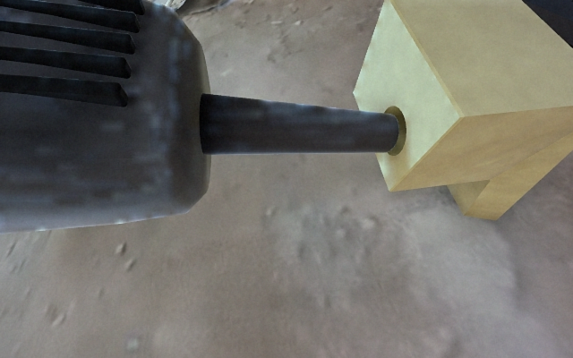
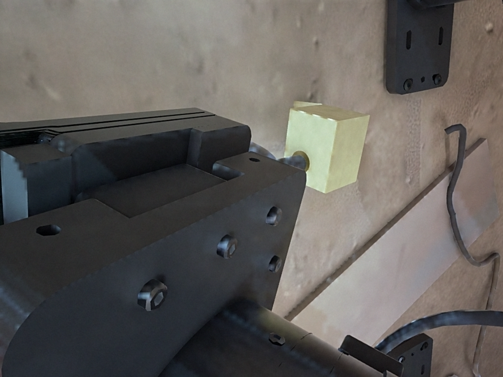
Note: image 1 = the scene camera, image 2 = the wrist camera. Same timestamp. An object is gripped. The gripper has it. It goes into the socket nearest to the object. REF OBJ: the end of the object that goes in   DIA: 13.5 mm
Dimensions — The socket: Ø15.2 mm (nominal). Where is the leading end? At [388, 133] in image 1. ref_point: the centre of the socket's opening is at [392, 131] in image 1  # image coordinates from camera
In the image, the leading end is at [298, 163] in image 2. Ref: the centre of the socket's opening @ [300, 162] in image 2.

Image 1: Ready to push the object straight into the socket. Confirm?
Not yet. Swing the object's rear end 8° toward the bottom of the picture and 5° away from the viewer, pivoting on its leading end. Then push it straight in.
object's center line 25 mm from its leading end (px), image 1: [309, 129]
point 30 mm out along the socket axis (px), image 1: [296, 141]
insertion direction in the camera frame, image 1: [0.99, -0.11, 0.08]
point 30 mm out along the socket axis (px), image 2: [269, 170]
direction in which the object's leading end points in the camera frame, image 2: [0.59, -0.22, 0.78]
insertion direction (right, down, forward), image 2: [0.71, -0.22, 0.67]
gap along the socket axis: 1.5 mm
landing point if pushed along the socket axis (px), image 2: [300, 163]
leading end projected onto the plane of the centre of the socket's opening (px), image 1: [393, 133]
